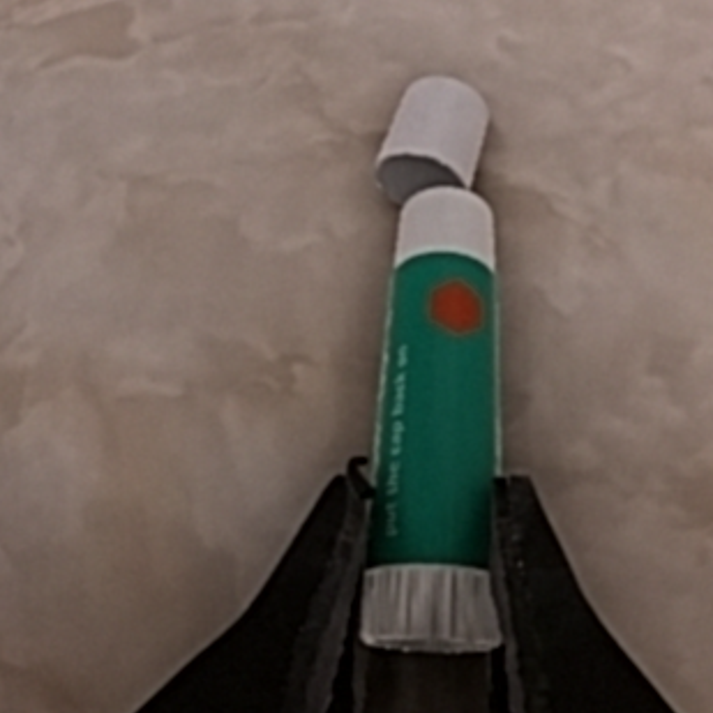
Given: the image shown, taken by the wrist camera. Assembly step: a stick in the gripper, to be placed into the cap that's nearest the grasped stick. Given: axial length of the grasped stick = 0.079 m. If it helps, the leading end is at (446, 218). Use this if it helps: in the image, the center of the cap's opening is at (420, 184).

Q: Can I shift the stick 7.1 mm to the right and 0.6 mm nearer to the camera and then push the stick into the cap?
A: No. That move goes the wrong way. Swing the stick's tail end 10° to the left and 9° further from the camera, pivoting on its leading end. Shift the stick 7.1 mm to the left and 0.6 mm nearer to the camera. Then push it straight in.
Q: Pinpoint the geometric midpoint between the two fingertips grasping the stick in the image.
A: (435, 506)
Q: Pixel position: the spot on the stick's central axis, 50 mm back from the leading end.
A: (437, 460)
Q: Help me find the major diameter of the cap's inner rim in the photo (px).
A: 92 px
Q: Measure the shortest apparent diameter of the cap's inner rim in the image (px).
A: 53 px
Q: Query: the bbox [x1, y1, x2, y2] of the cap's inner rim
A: [377, 153, 464, 212]
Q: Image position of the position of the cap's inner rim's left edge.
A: (376, 169)
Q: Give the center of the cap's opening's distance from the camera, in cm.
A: 13.7 cm
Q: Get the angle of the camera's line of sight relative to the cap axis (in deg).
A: 54°
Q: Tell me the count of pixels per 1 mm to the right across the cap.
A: 5.0
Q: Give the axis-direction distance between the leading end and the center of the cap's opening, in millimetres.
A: 5.4 mm
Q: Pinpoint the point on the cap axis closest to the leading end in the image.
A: (412, 205)
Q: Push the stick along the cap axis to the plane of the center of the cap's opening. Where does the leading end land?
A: (453, 196)
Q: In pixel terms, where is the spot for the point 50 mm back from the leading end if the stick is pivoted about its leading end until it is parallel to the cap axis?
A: (373, 462)
